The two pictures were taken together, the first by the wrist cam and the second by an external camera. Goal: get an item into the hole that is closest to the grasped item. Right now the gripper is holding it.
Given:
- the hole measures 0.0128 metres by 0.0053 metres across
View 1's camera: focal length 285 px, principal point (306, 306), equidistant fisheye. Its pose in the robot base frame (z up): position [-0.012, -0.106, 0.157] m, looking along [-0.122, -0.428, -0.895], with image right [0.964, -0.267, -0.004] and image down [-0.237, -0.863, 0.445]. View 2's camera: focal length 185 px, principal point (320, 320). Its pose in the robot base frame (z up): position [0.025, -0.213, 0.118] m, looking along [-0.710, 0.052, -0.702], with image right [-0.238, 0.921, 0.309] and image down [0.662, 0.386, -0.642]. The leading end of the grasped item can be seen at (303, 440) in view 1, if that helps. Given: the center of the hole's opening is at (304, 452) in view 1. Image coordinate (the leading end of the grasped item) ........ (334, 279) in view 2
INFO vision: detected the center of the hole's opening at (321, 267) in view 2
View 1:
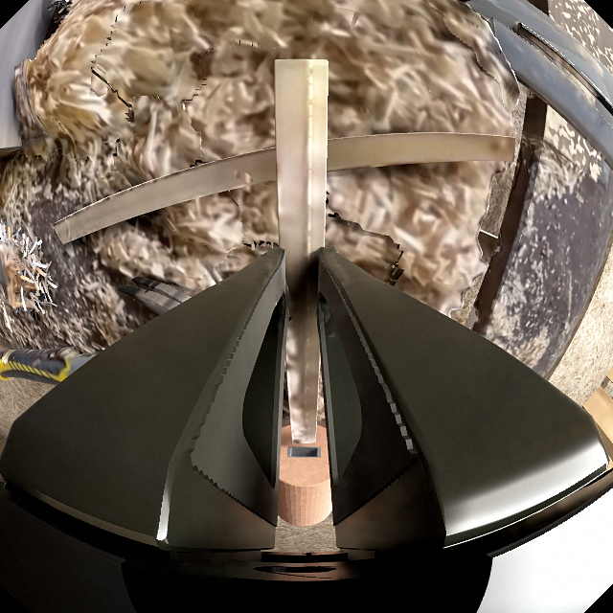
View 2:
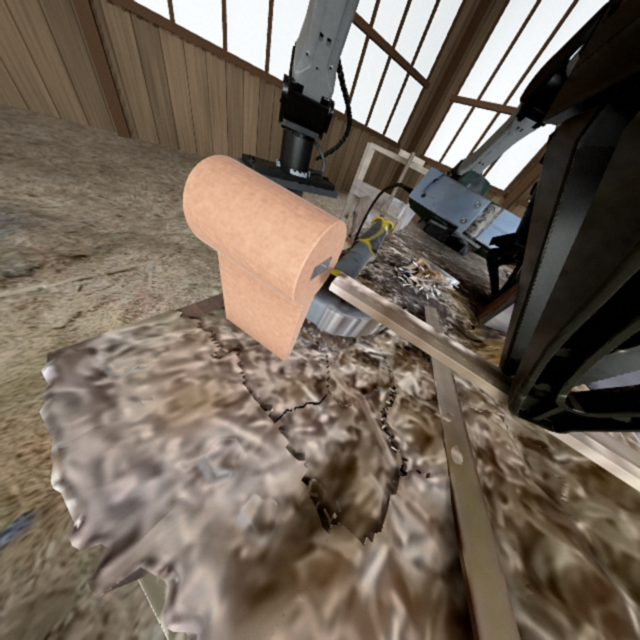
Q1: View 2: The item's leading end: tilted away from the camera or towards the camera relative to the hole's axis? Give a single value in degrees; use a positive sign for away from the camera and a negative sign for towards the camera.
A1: -1.1

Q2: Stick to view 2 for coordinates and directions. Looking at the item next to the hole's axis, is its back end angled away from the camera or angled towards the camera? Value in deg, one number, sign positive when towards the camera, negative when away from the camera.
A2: -1.1
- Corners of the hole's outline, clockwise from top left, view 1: (290, 447), (317, 447), (317, 456), (290, 456)
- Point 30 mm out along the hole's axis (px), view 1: (304, 410)

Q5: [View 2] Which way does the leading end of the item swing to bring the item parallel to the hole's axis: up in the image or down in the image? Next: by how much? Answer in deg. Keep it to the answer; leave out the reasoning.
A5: 0.3 degrees up
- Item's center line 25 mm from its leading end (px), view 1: (303, 403)
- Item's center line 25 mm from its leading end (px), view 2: (386, 312)

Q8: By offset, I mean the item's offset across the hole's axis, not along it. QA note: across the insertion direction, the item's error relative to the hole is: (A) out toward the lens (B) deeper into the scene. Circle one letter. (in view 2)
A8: B

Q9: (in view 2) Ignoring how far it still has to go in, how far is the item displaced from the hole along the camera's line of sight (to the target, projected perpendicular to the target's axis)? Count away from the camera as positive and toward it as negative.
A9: +1.1 mm
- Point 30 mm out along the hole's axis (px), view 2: (384, 307)
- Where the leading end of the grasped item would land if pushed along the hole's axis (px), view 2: (320, 271)
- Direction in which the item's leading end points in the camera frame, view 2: [-0.82, -0.55, 0.13]
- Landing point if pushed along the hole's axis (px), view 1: (303, 449)

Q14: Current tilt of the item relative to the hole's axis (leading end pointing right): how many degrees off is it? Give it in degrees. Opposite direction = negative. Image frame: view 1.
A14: +1.1
